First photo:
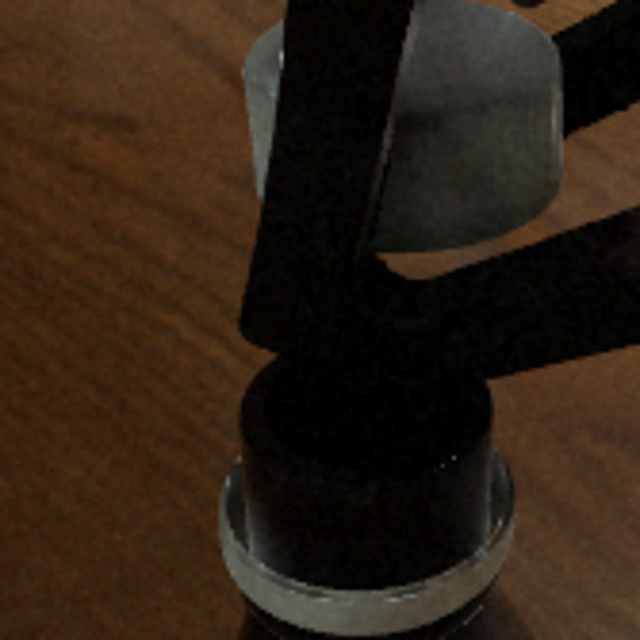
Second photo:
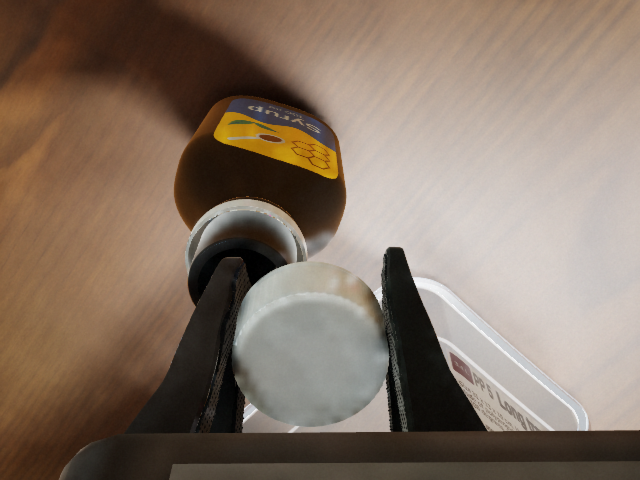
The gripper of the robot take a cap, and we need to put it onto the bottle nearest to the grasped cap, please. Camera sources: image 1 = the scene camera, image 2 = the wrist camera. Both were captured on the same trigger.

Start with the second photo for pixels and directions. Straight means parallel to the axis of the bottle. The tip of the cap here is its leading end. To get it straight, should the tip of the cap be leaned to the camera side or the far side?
Lean it 4° to the camera side.

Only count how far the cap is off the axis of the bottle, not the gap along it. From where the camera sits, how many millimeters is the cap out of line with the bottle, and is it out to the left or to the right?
16.1 mm, to the right

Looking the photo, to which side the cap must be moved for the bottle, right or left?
Left

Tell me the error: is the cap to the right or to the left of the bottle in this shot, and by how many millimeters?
To the right, 16.1 millimeters
